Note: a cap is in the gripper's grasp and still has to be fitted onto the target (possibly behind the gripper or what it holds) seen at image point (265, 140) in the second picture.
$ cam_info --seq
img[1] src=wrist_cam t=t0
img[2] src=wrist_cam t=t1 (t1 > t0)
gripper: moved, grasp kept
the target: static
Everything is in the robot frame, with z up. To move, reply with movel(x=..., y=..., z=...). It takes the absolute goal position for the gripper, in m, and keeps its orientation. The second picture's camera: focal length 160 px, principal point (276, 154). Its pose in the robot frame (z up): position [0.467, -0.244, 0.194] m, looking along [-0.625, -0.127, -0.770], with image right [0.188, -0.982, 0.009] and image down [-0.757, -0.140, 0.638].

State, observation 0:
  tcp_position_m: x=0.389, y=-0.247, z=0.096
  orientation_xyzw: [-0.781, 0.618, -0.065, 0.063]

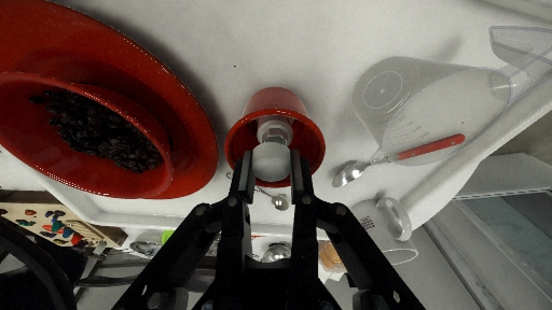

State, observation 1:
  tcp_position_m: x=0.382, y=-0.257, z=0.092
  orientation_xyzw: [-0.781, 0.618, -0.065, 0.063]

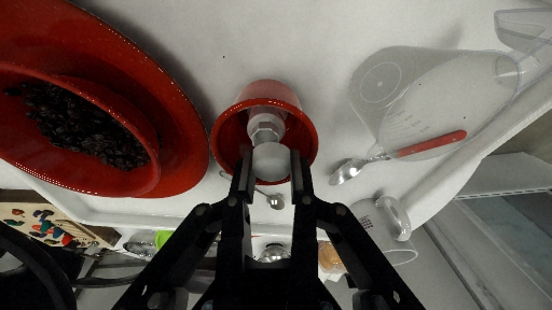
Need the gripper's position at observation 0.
x=0.389, y=-0.247, z=0.096
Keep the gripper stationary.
movel(x=0.382, y=-0.257, z=0.092)
